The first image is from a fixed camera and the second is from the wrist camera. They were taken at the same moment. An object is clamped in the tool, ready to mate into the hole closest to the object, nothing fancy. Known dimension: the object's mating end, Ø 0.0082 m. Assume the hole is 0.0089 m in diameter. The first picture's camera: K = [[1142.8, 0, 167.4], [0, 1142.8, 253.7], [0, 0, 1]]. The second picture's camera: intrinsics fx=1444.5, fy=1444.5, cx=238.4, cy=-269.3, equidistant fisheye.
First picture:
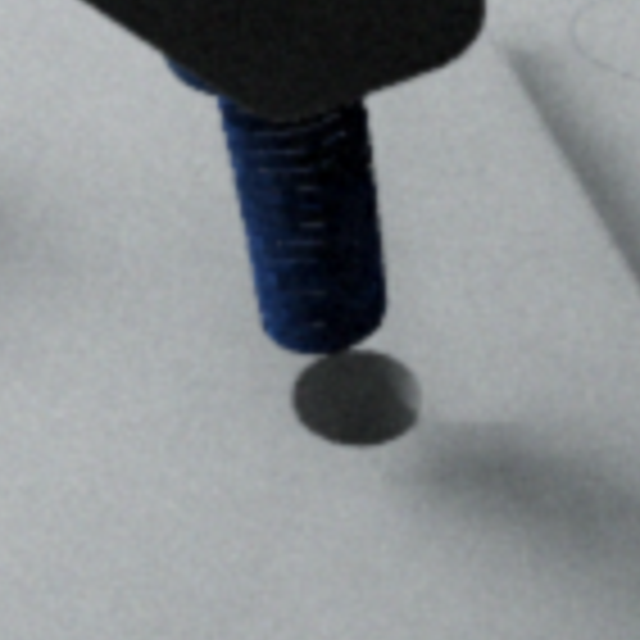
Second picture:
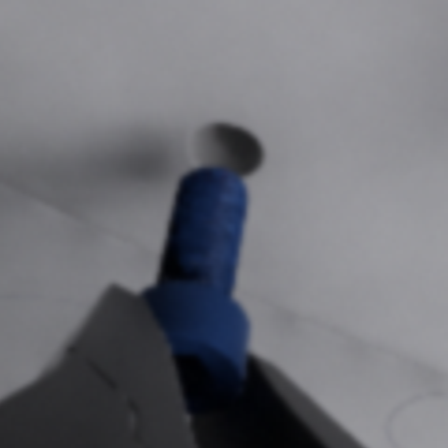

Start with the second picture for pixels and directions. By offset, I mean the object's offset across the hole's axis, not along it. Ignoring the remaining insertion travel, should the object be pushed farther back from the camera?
Yes.
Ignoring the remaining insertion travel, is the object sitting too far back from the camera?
No.
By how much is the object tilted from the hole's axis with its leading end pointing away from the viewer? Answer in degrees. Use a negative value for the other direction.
+3.7
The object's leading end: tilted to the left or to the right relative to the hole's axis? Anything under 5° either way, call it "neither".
neither
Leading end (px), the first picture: [324, 312]
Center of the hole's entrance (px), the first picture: [358, 395]
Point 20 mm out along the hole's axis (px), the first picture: [355, 166]
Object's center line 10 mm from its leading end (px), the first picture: [306, 189]
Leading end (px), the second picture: [213, 192]
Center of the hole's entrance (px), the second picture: [225, 151]
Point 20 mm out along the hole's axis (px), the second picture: [194, 275]
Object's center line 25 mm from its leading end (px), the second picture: [182, 355]
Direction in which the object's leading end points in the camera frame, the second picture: [0.11, -0.41, 0.90]
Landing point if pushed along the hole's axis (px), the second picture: [226, 137]
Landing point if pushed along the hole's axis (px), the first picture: [327, 408]
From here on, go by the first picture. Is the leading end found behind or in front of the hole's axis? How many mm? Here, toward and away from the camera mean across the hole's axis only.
In front, 1.3 mm
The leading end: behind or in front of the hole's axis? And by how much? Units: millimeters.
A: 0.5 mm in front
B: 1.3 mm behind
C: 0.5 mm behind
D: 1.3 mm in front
D
